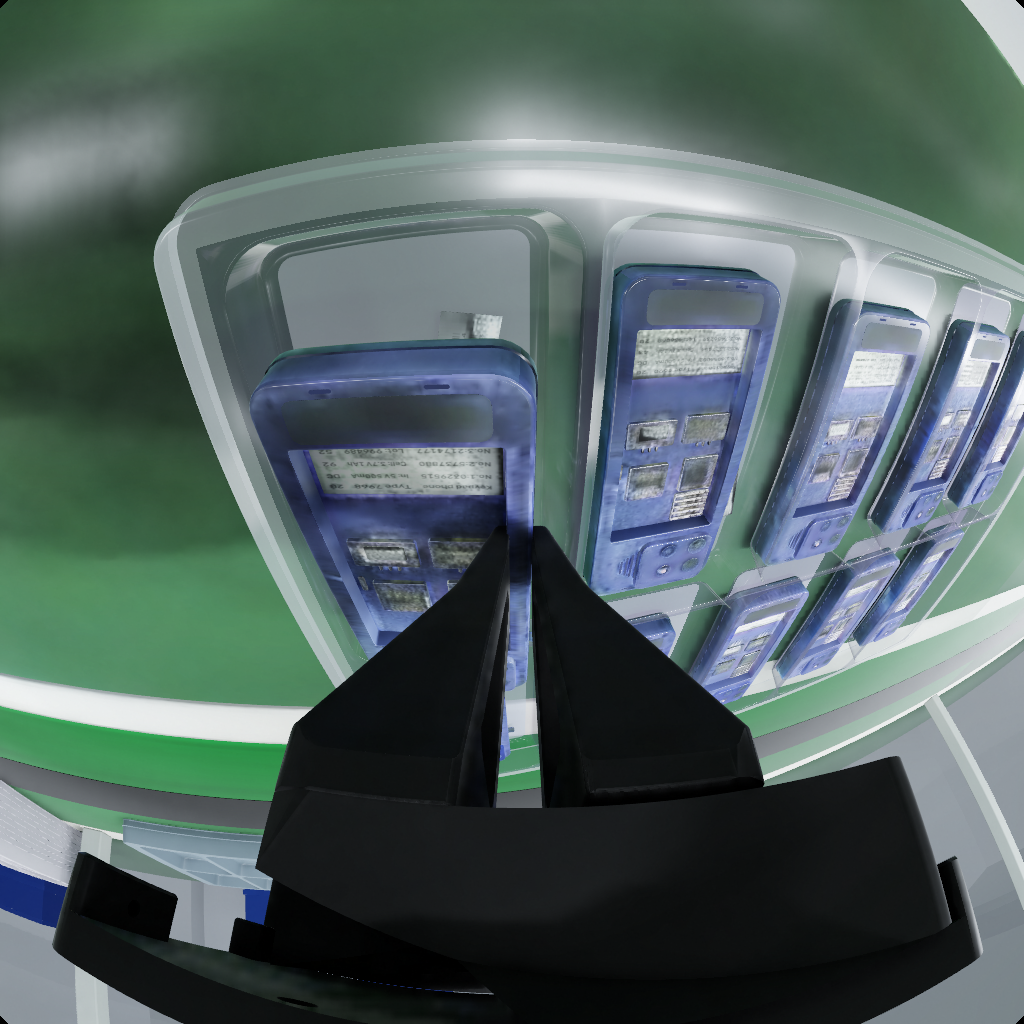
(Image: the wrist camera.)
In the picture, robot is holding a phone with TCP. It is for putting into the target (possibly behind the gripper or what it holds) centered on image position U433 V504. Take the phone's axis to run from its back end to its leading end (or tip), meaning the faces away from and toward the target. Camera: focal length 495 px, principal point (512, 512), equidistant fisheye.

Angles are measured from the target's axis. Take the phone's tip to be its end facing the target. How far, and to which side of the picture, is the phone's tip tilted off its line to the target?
12.4° to the right
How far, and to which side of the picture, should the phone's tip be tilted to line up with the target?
12.4° to the left
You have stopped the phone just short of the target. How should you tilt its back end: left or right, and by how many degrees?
Right, 12.4°
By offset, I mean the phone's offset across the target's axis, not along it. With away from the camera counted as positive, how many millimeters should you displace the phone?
-5.4 mm
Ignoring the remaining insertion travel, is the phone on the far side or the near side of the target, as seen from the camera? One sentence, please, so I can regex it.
It is on the far side.
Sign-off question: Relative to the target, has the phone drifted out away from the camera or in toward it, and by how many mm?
Out away from the camera, 5.4 mm
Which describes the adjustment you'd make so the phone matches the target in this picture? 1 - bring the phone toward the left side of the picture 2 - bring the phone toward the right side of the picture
2
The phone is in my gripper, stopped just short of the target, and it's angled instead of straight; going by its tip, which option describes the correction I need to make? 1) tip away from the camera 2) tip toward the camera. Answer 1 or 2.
1
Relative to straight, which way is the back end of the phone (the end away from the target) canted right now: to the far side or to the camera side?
Far side
